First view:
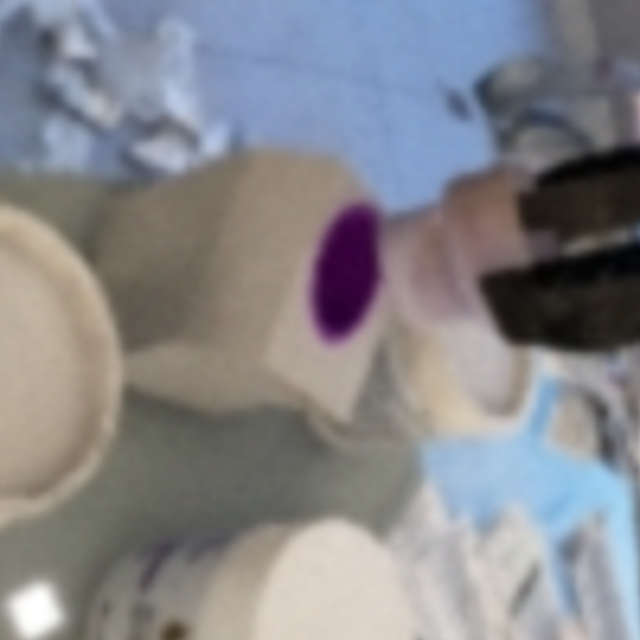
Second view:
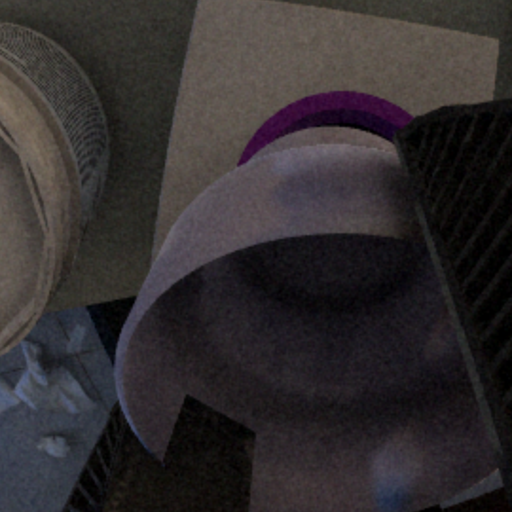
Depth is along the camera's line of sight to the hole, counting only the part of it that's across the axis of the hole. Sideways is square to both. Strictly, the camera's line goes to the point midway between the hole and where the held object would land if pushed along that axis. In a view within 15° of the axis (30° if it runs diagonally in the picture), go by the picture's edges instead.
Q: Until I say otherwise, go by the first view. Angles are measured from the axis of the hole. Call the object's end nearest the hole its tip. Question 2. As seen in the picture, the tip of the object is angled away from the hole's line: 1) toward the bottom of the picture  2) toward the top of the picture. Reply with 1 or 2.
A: 1

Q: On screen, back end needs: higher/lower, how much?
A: Lower, 28°

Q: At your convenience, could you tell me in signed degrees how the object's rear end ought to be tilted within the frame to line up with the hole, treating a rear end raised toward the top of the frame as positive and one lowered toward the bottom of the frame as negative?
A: -28°

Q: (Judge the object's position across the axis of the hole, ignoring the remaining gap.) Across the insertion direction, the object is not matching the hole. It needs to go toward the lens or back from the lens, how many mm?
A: Toward the lens, 3.7 mm.

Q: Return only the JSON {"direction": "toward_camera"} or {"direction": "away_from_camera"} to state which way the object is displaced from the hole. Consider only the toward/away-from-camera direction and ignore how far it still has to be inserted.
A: {"direction": "away_from_camera"}

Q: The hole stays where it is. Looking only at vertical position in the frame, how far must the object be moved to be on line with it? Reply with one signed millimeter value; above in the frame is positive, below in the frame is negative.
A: -3.9 mm

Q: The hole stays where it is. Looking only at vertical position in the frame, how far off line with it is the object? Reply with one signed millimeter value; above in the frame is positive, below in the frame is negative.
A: +3.9 mm

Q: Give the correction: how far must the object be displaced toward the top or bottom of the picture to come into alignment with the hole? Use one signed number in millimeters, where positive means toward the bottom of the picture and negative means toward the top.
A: +3.9 mm
